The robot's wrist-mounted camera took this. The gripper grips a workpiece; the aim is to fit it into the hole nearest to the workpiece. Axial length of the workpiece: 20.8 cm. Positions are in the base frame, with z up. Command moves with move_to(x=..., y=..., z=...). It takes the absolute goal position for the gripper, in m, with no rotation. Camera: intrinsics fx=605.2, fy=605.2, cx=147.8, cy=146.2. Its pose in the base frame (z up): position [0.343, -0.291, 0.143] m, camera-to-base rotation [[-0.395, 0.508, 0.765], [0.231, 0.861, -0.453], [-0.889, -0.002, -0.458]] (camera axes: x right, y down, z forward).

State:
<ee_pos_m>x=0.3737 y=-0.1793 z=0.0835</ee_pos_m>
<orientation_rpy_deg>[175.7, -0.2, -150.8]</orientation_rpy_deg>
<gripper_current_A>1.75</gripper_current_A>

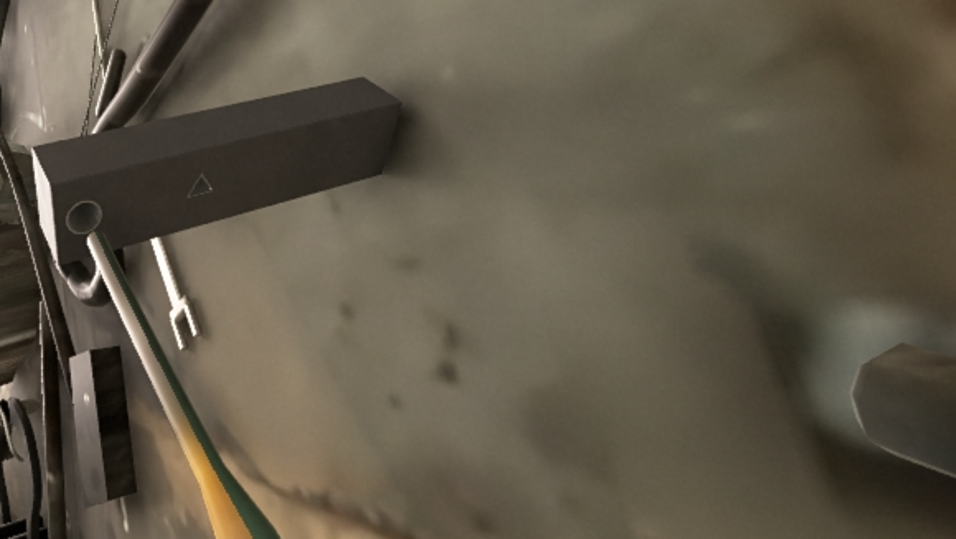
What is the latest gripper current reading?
1.75 A
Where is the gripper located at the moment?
x=0.3737 y=-0.1793 z=0.0835
